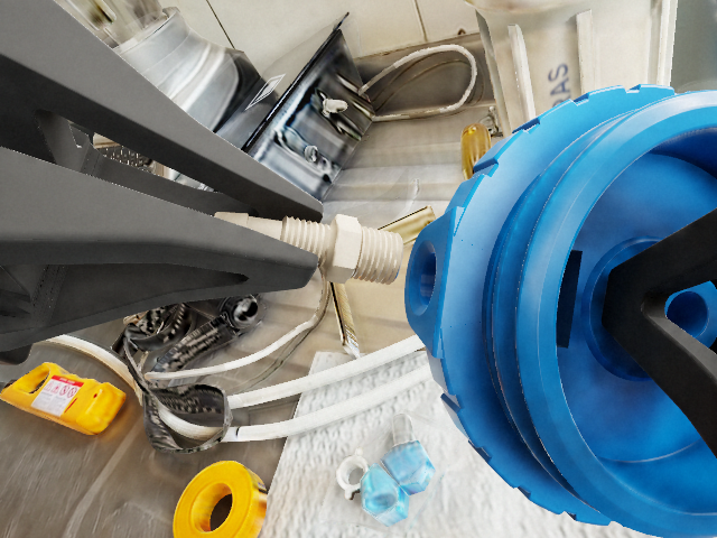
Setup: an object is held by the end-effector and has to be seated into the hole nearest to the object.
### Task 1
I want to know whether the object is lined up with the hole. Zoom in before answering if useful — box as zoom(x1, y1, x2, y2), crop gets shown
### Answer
zoom(220, 150, 500, 430)
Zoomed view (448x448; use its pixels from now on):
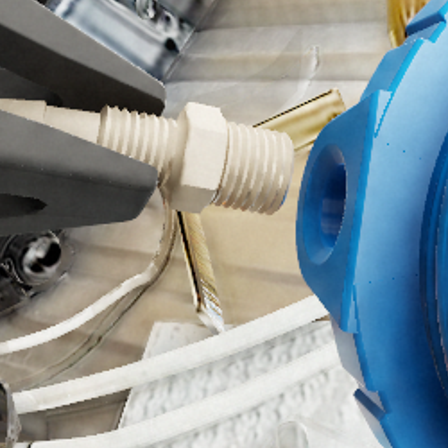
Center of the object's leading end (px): [279, 174]
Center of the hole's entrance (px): [323, 204]
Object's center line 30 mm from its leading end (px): [90, 138]
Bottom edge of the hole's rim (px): [315, 258]
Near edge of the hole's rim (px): [342, 207]
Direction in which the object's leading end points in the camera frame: [0.95, 0.17, 0.25]
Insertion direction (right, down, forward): [0.97, 0.13, 0.20]
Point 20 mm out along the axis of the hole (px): [199, 187]
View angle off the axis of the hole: 71°
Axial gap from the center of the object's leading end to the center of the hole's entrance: 7.2 mm
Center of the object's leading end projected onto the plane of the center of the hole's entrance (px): [322, 180]
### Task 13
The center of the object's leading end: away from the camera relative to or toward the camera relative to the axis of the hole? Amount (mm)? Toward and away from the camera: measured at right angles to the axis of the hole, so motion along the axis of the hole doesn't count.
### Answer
Away, 1.8 mm
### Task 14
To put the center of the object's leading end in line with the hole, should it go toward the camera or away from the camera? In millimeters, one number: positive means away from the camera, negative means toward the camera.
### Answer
-1.8
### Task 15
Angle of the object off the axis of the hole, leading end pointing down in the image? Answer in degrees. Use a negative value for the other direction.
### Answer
+2
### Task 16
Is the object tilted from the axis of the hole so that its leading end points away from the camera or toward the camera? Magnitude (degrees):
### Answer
Away, 3°
